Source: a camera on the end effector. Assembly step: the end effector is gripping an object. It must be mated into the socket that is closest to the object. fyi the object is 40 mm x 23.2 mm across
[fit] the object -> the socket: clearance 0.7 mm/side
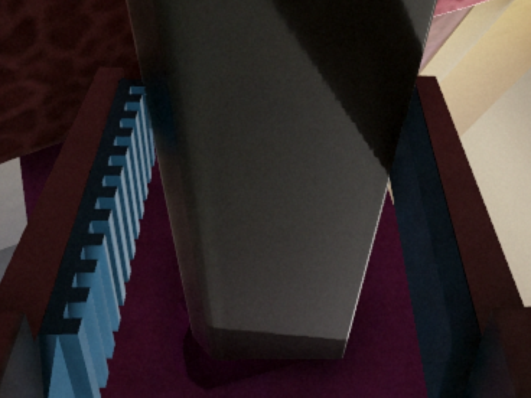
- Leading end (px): (267, 317)
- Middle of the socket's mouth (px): (248, 328)
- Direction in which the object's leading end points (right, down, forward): [-0.10, 0.61, 0.79]
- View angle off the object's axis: 22°

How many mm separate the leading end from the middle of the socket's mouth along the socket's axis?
Can't tell exactly from nearly end-on: probably 0 to 14 mm. A look from the side would settle it.
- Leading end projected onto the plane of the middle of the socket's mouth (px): (267, 320)
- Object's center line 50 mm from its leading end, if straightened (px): (268, 278)

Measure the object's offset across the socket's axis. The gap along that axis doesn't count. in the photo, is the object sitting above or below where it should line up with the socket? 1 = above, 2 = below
1

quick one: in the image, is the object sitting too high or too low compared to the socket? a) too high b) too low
a

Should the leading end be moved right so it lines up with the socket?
No

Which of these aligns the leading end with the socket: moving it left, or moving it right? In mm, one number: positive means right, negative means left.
-5

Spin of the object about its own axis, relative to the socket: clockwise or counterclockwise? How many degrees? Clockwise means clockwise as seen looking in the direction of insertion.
Clockwise, 15°

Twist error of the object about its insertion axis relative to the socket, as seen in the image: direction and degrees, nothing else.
clockwise 15°

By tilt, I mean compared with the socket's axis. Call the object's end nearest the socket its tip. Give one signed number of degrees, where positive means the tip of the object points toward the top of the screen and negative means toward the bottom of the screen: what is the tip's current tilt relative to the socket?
-13

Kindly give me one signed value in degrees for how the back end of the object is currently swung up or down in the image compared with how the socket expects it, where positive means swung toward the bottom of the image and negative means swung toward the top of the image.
-13°
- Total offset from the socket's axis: 6 mm
